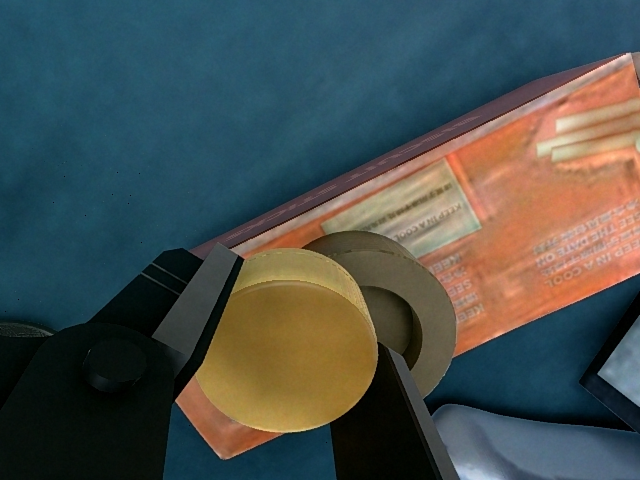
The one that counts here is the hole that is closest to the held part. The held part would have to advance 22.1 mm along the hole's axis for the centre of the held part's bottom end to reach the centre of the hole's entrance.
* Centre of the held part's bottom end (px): [288, 320]
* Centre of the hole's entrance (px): [361, 343]
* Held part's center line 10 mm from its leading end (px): [287, 343]
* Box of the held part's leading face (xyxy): [210, 247, 365, 382]
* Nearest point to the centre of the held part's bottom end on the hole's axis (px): [374, 387]
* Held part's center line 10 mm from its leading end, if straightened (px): [287, 341]

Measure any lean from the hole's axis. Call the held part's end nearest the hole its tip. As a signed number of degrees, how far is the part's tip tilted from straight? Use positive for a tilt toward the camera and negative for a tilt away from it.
+4°

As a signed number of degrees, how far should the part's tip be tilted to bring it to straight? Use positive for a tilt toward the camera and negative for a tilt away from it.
-4°

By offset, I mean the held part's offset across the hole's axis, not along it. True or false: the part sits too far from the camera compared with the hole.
False

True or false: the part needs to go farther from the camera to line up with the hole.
True
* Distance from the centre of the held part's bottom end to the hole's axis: 31 mm
